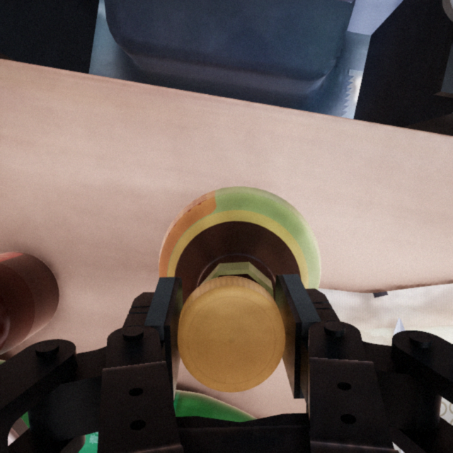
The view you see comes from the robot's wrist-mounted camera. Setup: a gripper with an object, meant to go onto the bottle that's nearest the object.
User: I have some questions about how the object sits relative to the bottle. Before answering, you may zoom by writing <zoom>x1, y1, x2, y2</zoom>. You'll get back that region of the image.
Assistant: <zoom>140, 230, 330, 420</zoom>
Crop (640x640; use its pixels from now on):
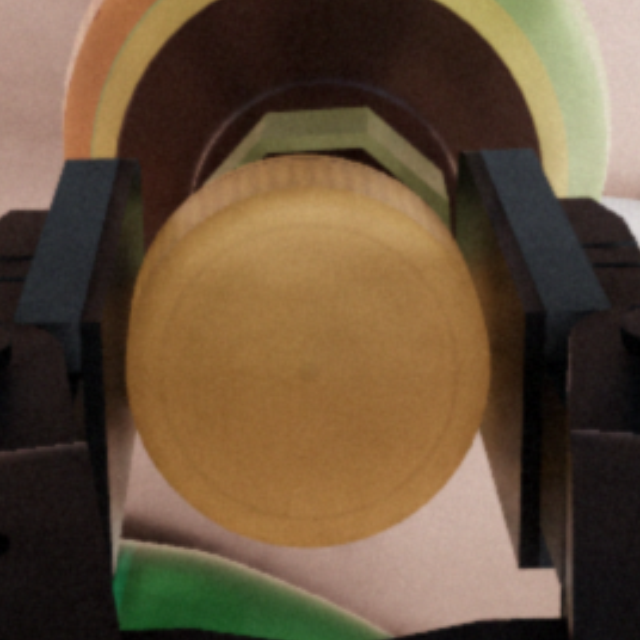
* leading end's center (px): [303, 324]
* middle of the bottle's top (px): [323, 262]
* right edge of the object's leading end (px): [475, 337]
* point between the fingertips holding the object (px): [302, 274]
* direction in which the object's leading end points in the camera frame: [-0.02, -0.04, 1.00]
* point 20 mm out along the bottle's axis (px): [318, 329]
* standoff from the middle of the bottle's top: 5.1 mm
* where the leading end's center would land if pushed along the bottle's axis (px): [305, 307]
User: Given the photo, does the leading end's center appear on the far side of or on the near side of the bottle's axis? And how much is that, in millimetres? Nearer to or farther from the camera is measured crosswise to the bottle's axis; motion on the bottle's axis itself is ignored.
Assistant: 4.5 mm to the far side
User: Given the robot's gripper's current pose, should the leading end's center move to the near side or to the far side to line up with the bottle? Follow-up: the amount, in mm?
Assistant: 4.5 mm to the near side
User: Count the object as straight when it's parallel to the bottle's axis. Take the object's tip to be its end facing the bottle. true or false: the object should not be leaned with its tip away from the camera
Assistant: true
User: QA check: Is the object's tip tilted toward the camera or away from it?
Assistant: The tip is tilted 5° away from the camera.
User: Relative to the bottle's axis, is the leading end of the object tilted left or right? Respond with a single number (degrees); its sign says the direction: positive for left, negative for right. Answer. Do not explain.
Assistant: 3
